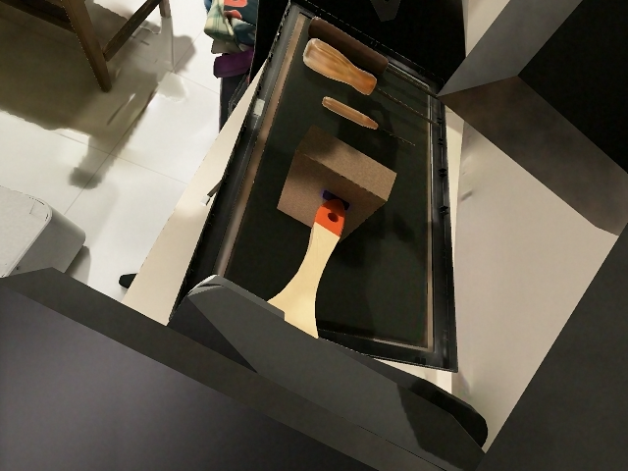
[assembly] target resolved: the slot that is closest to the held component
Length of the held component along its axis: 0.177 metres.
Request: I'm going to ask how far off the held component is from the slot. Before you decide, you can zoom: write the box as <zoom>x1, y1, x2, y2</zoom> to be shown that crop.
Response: <zoom>250, 160, 380, 290</zoom>
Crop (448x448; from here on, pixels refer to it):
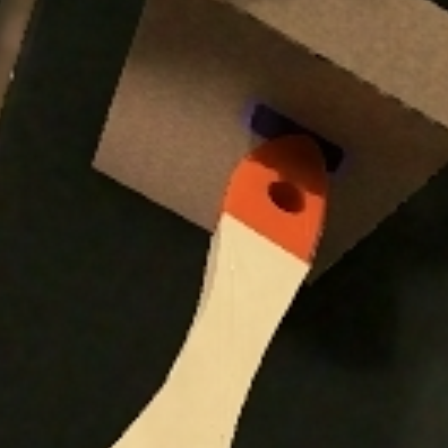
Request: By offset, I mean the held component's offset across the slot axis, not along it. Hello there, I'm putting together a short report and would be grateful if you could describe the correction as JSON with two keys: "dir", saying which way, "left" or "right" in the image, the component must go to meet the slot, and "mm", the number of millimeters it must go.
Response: {"dir": "left", "mm": 2.6}
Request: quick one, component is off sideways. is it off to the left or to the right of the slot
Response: to the right
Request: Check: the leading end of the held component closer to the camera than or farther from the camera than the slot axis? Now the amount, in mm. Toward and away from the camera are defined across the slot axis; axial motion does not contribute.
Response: closer, 0.5 mm
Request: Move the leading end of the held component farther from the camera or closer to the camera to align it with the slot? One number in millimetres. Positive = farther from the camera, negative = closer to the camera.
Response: 0.5
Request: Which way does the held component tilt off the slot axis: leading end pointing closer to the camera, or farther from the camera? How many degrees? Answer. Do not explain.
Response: farther, 13.1°
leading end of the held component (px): (305, 146)
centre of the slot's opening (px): (296, 140)
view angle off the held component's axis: 41.5°
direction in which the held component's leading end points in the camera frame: [0.36, -0.69, 0.63]
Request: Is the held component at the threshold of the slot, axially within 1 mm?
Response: yes
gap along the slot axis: 0.8 mm
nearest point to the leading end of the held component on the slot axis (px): (295, 142)
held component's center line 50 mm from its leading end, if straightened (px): (219, 326)
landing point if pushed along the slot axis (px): (307, 143)
